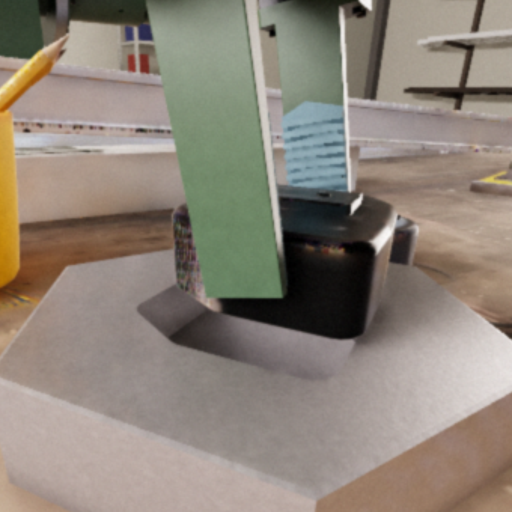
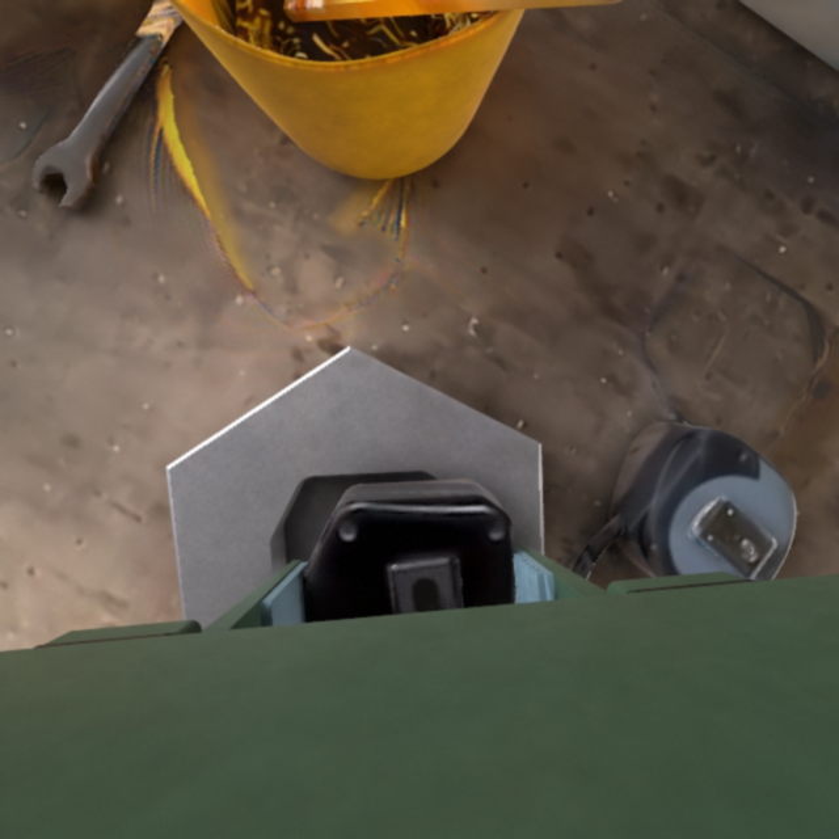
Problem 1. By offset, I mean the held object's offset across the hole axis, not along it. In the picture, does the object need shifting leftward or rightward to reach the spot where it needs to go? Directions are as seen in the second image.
It needs shifting leftward.
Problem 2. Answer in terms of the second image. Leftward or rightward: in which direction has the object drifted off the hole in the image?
Rightward
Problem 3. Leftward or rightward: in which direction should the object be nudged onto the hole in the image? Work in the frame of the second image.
Leftward
